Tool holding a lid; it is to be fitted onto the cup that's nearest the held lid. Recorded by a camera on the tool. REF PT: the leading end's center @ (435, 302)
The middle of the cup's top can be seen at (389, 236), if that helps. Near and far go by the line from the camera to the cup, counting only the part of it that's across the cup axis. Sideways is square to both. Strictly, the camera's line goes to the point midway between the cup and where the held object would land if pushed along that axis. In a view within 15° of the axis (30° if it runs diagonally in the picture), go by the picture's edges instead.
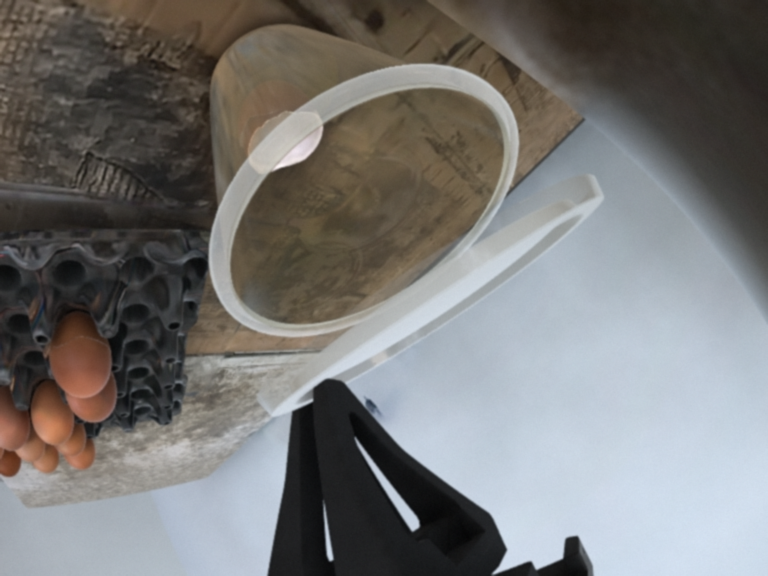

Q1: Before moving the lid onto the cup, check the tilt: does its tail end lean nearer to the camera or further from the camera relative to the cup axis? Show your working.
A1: Leading end at (435, 302)
10 mm back along its center line: (454, 331)
If it were straight, that would be at (454, 329)
The difference has a component of 1.5 px further from the camera
At about 0.73 px/mm, that's 1.5 / 0.73 = 2.1 mm
Its tail end leans asin(2.1 / 10) = 12° that way, so its leading end points nearer to the camera
Answer: Further

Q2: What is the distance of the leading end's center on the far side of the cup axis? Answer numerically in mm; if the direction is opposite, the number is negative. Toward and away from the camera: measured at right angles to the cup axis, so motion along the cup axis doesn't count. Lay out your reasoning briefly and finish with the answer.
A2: Leading end at (435, 302), cup at (389, 236)
Gap along the axis ≈ 24.6 mm
Pushed straight on, it lands at (392, 243)
Its miss has a component of 7.2 px further from the camera
Scale that way ≈ 1.59 px/mm
Offset = 7.2 / 1.59 = 4.5 mm
Answer: 4.5

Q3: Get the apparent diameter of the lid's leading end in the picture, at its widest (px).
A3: 404

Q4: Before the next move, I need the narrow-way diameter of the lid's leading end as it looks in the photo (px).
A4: 55

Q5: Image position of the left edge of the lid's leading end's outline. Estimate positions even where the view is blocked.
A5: (288, 396)

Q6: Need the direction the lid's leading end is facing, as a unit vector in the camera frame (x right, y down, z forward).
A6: [-0.52, -0.82, 0.22]

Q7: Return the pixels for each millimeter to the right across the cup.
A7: 3.2
